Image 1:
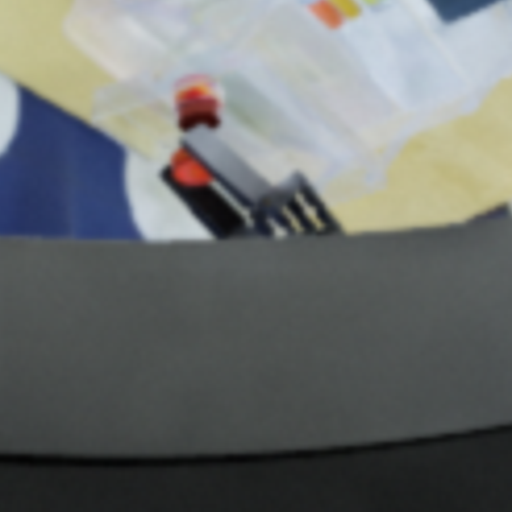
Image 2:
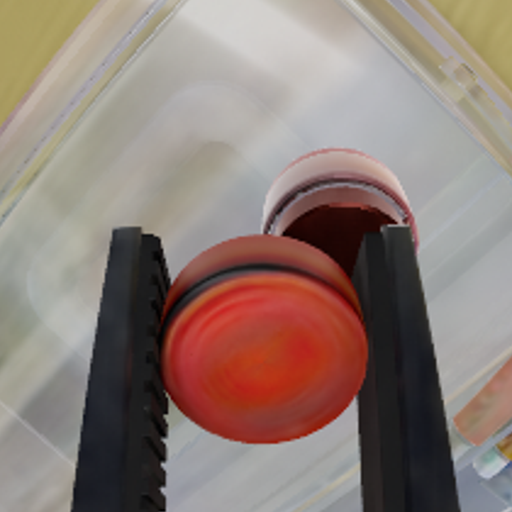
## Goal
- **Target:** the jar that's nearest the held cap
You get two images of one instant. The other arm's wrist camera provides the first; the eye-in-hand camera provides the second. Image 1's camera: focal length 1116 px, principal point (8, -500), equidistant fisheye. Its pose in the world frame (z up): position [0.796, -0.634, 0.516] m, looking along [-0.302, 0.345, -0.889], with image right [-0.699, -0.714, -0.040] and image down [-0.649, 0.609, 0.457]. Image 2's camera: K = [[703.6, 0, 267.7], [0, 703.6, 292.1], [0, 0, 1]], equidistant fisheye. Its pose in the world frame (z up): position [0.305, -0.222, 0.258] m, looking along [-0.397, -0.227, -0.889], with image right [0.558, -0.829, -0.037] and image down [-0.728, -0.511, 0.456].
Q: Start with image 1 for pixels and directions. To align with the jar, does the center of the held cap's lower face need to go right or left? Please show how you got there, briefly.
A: Leading end at (196, 157), jar at (199, 123)
Gap along the axis ≈ 18.5 mm
Pushed straight on, it lands at (194, 134)
Its miss has a component of 5.5 px left
Scale that way ≈ 1.56 px/mm
Offset = 5.5 / 1.56 = 3.5 mm
Answer: right
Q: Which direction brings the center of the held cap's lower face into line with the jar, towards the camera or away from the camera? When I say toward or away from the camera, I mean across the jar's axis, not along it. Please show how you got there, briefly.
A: Image 1: leading end at (196, 157), jar at (199, 123)
Image 2: leading end at (262, 325), jar at (343, 270)
Let g be the gap along the axis, d the offset away from image 1's camera, and s the offset to the right in image 1
s ≈ -3.5 mm
In image 1 it looks 23.3 mm out along the axis: 0.86 g + 0.5 d = 23.3
In image 2 it looks -14.8 mm across the axis (right is positive): -0.98 d + 0.19 s = -14.8
Solving: g = 18.7 mm, d = 14.4 mm
Answer: towards
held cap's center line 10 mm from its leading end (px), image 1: (197, 170)
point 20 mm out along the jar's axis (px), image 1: (201, 148)
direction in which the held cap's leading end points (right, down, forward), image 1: [0.03, -0.41, 0.91]
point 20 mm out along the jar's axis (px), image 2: (350, 322)
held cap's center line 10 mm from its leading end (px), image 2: (262, 357)
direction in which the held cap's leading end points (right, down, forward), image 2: [-0.02, -0.45, 0.89]
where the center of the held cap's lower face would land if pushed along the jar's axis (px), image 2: (266, 277)
